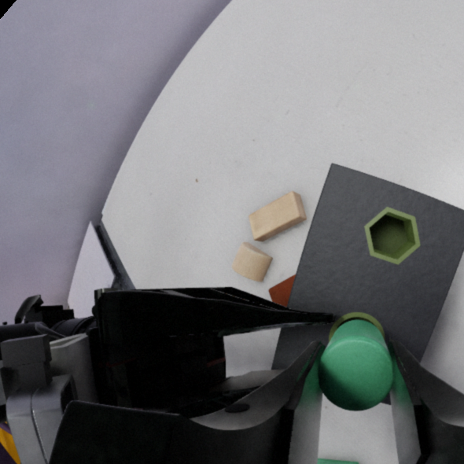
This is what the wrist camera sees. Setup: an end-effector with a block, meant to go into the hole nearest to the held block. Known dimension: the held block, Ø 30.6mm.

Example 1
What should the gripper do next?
Swing the block's tail end 10° farther from the camera, pivoting on its leading end. Move the block 8.0 mm farther from the camera. Then guide it straight in.
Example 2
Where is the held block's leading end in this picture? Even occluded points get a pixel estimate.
[357, 346]
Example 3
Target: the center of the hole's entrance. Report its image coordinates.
[356, 339]
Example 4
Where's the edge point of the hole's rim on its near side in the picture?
[356, 317]
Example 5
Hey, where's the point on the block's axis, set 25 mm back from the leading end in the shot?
[357, 355]
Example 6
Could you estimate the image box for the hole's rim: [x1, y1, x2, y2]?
[333, 317, 380, 361]
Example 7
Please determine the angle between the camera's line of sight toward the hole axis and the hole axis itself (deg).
20
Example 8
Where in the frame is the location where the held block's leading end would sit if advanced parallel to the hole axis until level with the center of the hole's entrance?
[357, 328]
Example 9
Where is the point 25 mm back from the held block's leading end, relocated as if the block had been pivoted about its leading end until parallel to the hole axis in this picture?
[357, 364]
